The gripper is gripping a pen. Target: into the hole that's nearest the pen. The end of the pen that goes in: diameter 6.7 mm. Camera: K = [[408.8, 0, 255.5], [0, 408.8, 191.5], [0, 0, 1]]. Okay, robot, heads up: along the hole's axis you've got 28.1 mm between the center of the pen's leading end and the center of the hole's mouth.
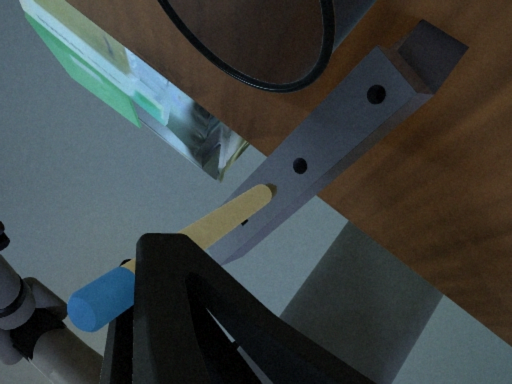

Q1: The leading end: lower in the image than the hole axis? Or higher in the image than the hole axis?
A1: lower
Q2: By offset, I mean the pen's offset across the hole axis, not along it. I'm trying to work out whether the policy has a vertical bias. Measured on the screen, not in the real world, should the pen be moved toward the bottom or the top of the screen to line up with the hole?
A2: Top
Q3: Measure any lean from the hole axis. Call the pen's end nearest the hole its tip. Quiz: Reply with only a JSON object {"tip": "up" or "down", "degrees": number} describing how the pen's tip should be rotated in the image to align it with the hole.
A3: {"tip": "down", "degrees": 8}
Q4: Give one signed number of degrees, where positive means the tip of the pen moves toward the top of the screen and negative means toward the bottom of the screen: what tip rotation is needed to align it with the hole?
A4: -8
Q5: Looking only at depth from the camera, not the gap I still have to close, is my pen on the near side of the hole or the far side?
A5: It's on the near side.
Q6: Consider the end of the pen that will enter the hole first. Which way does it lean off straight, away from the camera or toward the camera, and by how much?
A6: Away from the camera, 13°
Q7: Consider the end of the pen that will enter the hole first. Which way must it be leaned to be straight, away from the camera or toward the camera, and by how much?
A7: Toward the camera, 13°
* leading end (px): [275, 186]
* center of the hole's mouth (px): [299, 165]
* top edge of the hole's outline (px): [298, 157]
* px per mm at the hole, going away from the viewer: 1.6
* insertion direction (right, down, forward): [0.62, -0.16, 0.77]
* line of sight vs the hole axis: 33°
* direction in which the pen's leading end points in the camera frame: [0.40, -0.25, 0.88]
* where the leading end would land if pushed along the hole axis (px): [307, 178]
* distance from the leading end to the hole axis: 8 mm
